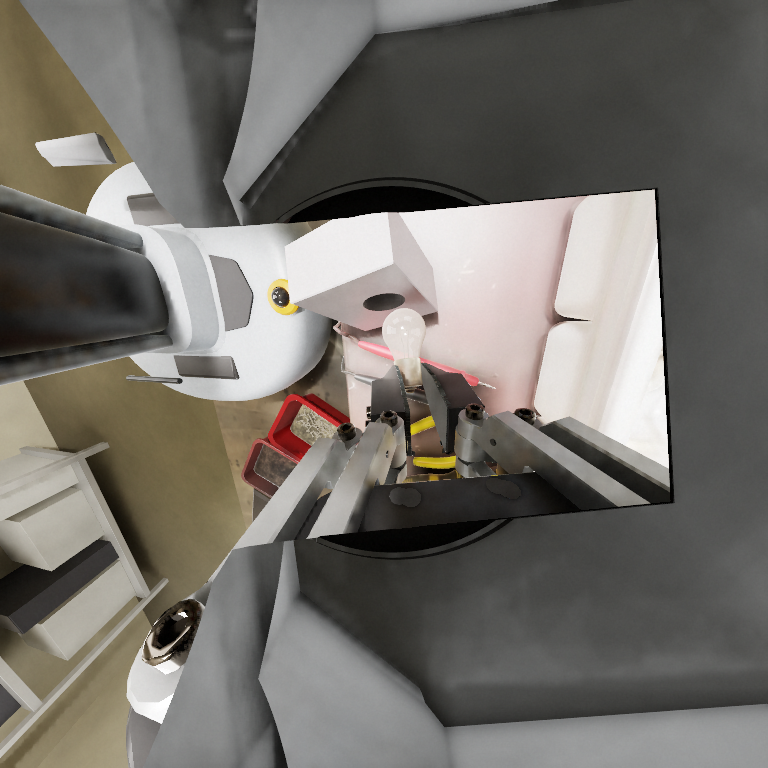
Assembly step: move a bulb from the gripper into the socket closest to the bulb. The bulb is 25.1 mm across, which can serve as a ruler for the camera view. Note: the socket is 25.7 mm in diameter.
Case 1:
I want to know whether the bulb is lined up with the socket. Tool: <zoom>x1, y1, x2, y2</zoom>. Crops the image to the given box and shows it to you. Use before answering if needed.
<zoom>300, 200, 500, 400</zoom>
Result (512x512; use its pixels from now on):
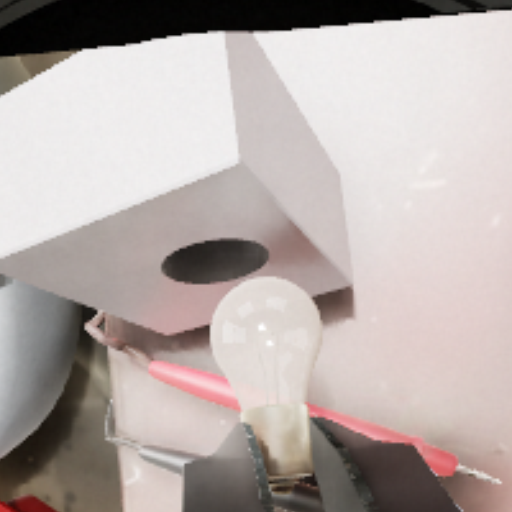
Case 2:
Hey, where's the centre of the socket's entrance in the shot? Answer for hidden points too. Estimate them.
(215, 263)
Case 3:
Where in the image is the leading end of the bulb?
(260, 280)
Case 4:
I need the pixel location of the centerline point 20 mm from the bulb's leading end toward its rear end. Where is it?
(269, 368)
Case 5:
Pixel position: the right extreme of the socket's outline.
(269, 255)
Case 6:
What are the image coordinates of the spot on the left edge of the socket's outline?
(161, 271)
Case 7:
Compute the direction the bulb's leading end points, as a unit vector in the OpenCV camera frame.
[-0.10, -0.99, 0.04]
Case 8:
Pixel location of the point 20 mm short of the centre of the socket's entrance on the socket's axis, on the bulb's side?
(224, 346)
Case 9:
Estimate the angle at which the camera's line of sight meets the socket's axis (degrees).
68
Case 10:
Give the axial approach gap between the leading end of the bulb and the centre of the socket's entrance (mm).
7.6
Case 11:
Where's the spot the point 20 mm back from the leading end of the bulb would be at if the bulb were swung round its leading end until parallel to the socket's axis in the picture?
(270, 367)
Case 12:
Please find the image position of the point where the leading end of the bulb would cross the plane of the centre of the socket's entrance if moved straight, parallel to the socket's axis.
(256, 248)
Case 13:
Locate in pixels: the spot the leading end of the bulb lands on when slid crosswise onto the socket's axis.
(218, 294)
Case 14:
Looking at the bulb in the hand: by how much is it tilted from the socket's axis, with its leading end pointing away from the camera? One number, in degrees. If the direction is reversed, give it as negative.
0
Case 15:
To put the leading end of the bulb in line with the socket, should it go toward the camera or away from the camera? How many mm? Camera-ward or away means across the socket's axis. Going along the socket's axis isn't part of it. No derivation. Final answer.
5.1 mm away
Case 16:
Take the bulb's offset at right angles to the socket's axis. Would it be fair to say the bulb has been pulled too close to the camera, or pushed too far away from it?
pulled
